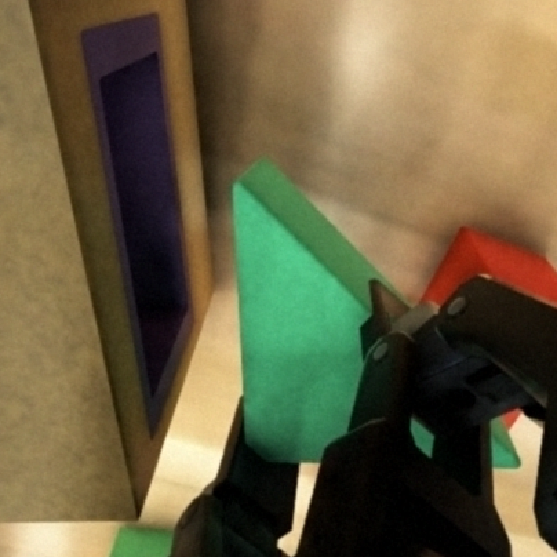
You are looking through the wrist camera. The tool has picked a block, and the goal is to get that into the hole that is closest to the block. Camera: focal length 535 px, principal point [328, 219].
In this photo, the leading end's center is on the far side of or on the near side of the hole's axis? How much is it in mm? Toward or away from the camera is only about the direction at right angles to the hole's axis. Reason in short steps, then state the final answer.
Leading end at [252, 300], hole at [154, 222]
Gap along the axis ≈ 22.2 mm
Pushed straight in, it lands at [170, 301]
Its miss has a component of 17.8 px to the far side
Scale that way ≈ 1.11 px/mm
Offset = 17.8 / 1.11 = 16.0 mm
Answer: Far side, 16.0 mm
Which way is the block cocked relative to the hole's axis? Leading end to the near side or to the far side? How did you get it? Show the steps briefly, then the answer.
Leading end at [252, 300]
50 mm back along its center line: [435, 303]
If it were straight, that would be at [433, 299]
The difference has a component of 2.6 px to the near side
At about 0.83 px/mm, that's 2.6 / 0.83 = 3.1 mm
Its back end leans asin(3.1 / 50) = 4° that way, so its leading end points to the far side
Answer: Far side
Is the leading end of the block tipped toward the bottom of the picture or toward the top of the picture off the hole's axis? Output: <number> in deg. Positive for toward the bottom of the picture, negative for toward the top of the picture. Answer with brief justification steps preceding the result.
Leading end at [252, 300]
50 mm back along its center line: [435, 303]
If it were straight, that would be at [433, 299]
The difference has a component of 2.8 px toward the bottom of the picture
At about 3.69 px/mm, that's 2.8 / 3.69 = 0.8 mm
Its back end leans asin(0.8 / 50) = 1° that way, so its leading end points toward the top of the picture
Answer: -1
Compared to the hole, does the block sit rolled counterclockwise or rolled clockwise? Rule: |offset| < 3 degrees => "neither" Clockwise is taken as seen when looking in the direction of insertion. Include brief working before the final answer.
Across its leading end, its midline runs from [246, 167] to [257, 417]
Matched to the hole, that would run from [241, 173] to [261, 404]
So it's rolled about 9° clockwise
Answer: Clockwise
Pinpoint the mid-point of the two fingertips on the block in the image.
[330, 356]
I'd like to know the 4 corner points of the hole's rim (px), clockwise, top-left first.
[96, 79], [157, 50], [188, 306], [152, 401]
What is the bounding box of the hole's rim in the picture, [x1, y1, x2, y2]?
[96, 50, 188, 401]
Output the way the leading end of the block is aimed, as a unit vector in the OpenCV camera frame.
[-1.00, -0.01, 0.05]
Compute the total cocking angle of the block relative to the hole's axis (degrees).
4 degrees
